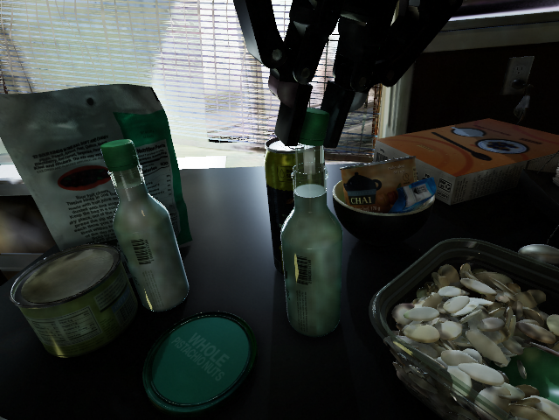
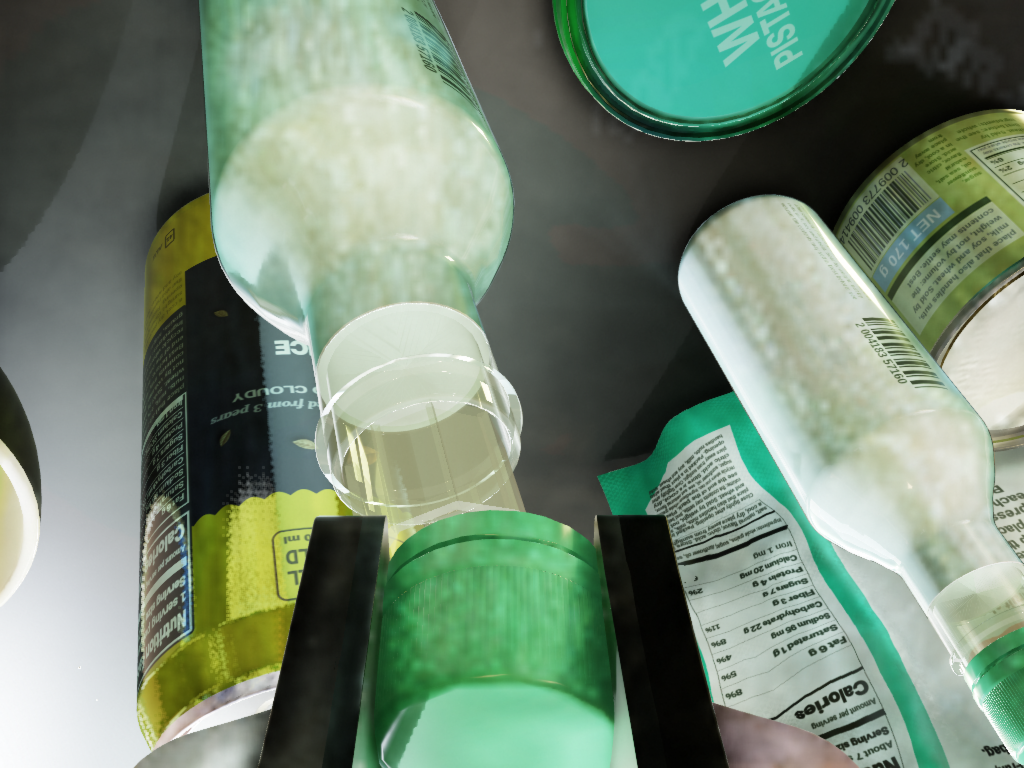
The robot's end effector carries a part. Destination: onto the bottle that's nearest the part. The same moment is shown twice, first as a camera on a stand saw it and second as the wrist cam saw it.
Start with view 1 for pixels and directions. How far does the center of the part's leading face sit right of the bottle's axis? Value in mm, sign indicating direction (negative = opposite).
-2.6
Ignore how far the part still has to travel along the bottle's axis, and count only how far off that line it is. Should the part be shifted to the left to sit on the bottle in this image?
No
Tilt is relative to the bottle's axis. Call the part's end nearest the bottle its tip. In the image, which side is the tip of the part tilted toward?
Left
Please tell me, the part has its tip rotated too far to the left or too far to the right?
Too far to the left.
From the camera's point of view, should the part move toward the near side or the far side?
Toward the far side.
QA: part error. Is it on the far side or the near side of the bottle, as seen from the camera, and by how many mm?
Near side, 3.4 mm
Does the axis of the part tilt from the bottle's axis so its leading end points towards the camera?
yes
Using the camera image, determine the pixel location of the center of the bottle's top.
(309, 147)
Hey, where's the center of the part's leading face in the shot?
(304, 140)
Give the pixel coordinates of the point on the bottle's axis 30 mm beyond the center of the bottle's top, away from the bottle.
(307, 101)
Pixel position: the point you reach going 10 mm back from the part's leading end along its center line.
(308, 125)
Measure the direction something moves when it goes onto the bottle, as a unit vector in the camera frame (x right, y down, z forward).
[0.07, 0.88, 0.47]
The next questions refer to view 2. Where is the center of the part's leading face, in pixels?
(496, 585)
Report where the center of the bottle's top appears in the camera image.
(451, 558)
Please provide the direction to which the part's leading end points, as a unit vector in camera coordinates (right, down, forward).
[-0.02, -0.65, 0.76]
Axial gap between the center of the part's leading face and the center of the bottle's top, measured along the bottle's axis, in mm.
5.9 mm
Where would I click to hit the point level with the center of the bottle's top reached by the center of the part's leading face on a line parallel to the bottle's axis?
(484, 542)
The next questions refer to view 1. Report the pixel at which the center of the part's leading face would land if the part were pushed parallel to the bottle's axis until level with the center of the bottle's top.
(305, 149)
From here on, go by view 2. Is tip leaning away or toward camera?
away
